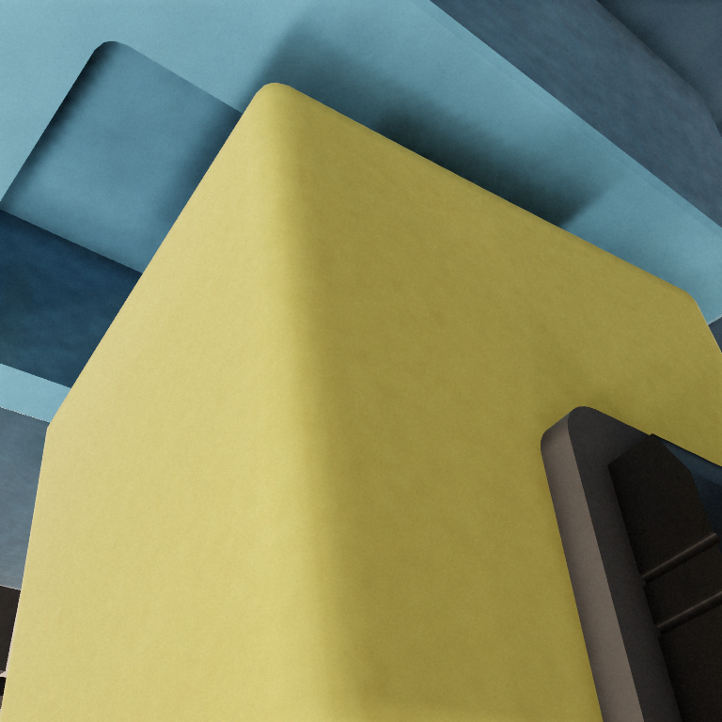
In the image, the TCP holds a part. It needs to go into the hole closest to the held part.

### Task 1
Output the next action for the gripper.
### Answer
Swing the part's back end 3 degrees to the left and 4 degrees further from the camera, pivoting on its leading end. Twist it 5 degrees clockwise, as seen from its back end. Shift the part 24.0 mm to the left and 9.2 mm further from the camera. Then guide it straight in.
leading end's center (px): [358, 359]
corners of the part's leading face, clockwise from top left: [267, 66], [693, 289], [407, 518], [44, 424]
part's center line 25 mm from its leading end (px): [377, 504]
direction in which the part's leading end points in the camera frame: [-0.10, -0.76, 0.64]
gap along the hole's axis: 18.4 mm
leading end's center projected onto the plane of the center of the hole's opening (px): [352, 268]
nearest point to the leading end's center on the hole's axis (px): [199, 393]
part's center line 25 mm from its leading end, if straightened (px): [367, 511]
